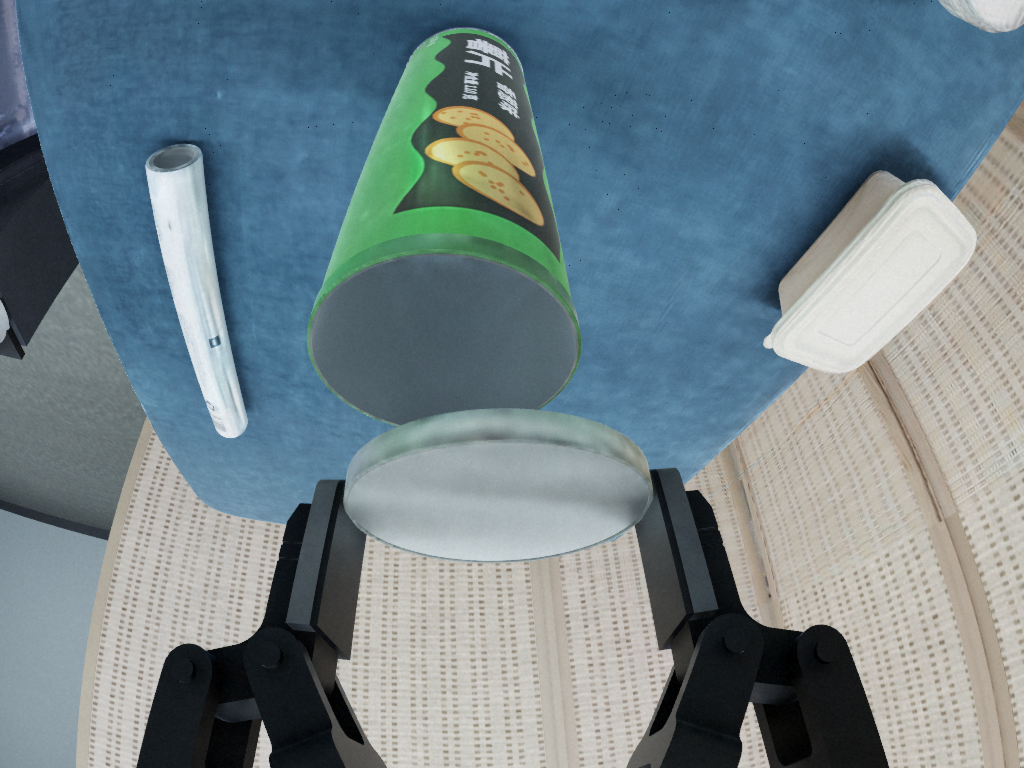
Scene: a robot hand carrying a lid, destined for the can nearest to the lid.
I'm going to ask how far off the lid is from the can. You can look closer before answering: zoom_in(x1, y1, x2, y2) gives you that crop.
zoom_in(190, 150, 740, 700)
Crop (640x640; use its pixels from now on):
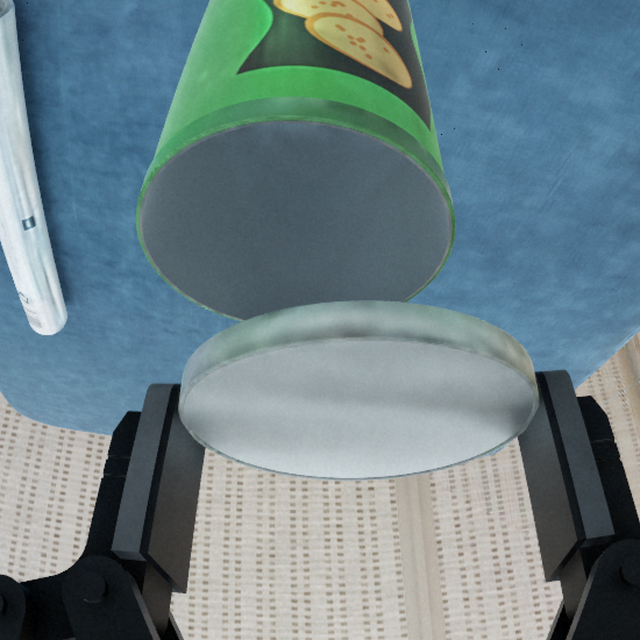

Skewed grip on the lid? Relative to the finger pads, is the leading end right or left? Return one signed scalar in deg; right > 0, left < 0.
0

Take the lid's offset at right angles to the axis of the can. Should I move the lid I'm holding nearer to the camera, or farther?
I should move it nearer.

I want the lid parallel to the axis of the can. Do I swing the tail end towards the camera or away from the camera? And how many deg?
0°

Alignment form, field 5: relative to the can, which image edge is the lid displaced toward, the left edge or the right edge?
Right edge

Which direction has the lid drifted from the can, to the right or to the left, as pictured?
It has drifted to the right.
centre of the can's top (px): (294, 245)
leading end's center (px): (358, 398)
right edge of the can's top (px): (454, 246)
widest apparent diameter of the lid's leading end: 349 px
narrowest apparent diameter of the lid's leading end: 155 px
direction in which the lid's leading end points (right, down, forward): [-0.04, -0.80, 0.60]
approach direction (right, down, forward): [-0.05, -0.80, 0.60]
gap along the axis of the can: 29 mm
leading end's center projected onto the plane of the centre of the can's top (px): (354, 279)
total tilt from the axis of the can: 1°
